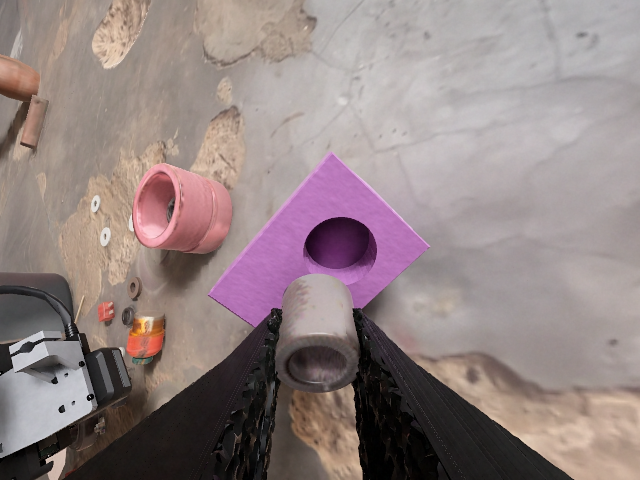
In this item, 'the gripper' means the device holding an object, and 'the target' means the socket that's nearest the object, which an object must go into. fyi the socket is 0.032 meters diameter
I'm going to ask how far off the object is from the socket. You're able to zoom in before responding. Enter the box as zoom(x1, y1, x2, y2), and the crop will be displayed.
zoom(220, 180, 440, 400)
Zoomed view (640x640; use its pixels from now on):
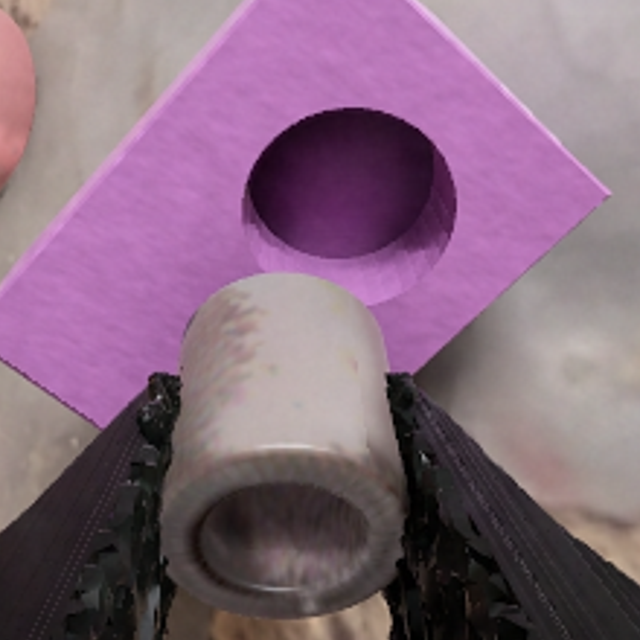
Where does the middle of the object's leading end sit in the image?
(282, 352)
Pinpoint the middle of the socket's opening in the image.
(349, 212)
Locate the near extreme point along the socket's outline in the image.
(339, 107)
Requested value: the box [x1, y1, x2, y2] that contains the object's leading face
[181, 269, 383, 425]
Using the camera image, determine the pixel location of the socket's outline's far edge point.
(358, 307)
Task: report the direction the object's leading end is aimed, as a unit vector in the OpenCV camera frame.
[-0.01, -0.48, 0.88]
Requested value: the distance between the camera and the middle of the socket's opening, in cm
11.6 cm
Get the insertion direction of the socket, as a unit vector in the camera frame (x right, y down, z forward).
[-0.02, -0.33, 0.95]
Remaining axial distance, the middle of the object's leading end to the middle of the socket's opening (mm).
14.7 mm
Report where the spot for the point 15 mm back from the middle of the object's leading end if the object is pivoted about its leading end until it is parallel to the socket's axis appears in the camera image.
(283, 420)
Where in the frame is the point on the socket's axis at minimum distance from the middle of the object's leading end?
(359, 253)
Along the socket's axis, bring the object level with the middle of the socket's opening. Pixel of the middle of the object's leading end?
(282, 300)
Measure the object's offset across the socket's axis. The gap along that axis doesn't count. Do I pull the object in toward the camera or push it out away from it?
Pull it in toward the camera, 13.5 mm.
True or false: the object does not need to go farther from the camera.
True
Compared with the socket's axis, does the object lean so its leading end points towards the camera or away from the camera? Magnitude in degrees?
9° towards
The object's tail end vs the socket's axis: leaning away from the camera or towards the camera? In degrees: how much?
9° away
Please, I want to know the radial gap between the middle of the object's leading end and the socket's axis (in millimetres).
17.8
